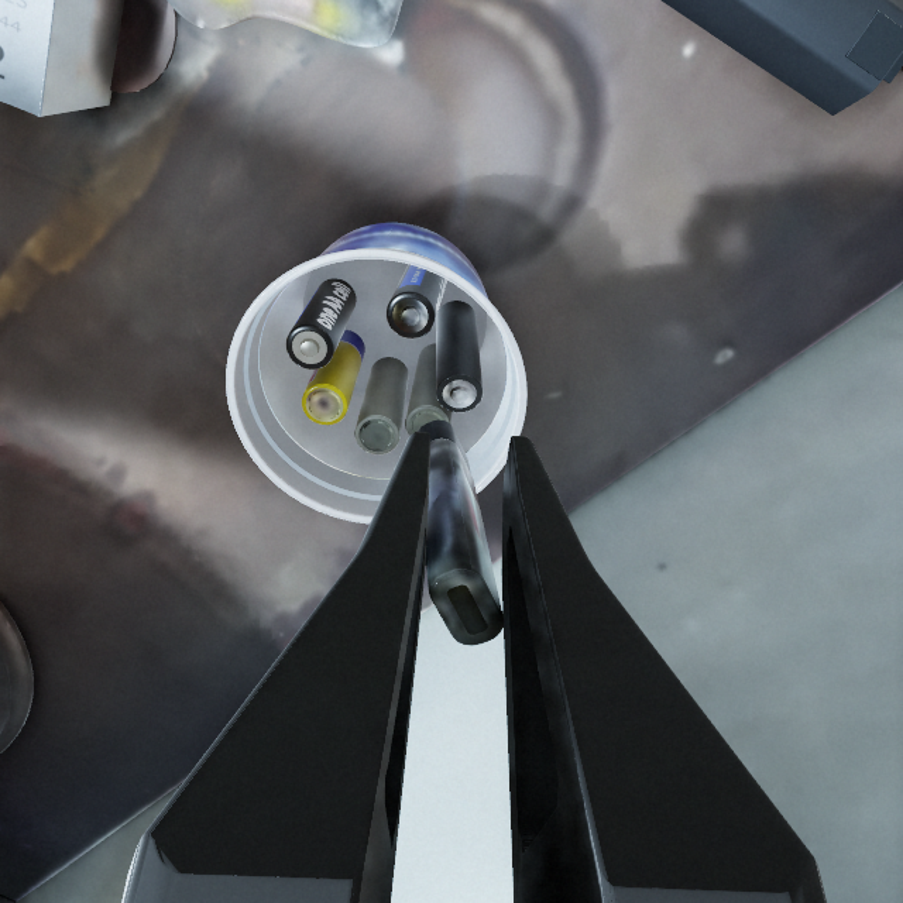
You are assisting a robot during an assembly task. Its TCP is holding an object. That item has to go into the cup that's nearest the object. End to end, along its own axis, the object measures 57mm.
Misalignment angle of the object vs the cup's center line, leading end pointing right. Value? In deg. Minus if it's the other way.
-5
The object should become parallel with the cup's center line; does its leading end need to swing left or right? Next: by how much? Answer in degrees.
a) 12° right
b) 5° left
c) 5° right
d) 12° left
c
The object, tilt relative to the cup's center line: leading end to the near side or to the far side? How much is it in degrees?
1° to the far side
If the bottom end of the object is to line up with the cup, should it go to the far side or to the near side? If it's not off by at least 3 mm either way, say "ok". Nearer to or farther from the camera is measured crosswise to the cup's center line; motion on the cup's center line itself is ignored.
far side
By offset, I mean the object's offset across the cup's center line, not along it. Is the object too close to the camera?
Yes.
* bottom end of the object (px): (442, 449)
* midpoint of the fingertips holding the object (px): (468, 454)
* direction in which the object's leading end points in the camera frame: [-0.08, -0.48, 0.88]
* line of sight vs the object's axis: 29°
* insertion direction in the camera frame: [0.01, -0.48, 0.88]
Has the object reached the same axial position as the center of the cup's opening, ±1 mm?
no
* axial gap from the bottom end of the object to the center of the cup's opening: 29.6 mm
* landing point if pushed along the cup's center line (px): (444, 396)
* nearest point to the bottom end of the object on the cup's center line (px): (365, 454)
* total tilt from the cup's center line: 5°
